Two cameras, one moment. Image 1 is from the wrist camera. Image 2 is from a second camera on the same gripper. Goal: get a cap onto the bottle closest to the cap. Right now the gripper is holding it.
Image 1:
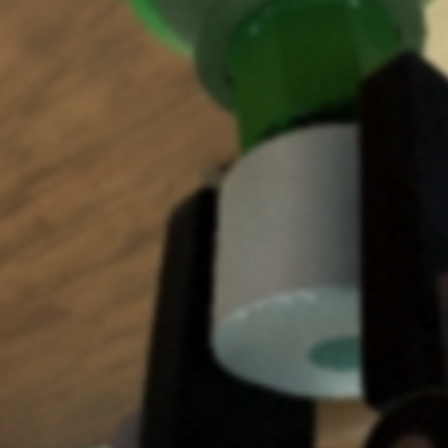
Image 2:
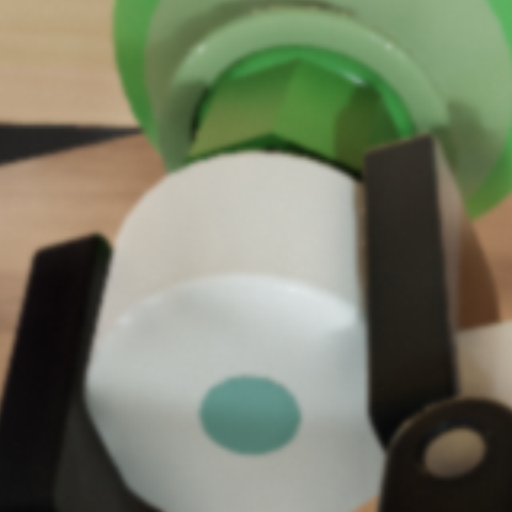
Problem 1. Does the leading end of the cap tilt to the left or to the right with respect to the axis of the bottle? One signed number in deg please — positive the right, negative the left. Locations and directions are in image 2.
-8

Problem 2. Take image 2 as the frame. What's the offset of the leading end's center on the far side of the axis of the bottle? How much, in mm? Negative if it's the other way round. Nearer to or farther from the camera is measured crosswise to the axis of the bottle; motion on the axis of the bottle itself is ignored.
0
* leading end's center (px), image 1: (341, 198)
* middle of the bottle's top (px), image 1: (334, 159)
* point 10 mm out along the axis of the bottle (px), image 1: (348, 225)
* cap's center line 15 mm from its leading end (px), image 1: (346, 308)
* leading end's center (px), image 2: (263, 275)
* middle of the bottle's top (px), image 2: (274, 239)
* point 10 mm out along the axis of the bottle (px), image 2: (255, 294)
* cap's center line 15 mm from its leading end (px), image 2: (254, 374)
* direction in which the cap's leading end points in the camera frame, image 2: [0.05, -0.48, 0.87]
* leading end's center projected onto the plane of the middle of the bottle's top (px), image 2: (274, 242)
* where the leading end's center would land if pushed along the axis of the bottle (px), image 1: (333, 158)
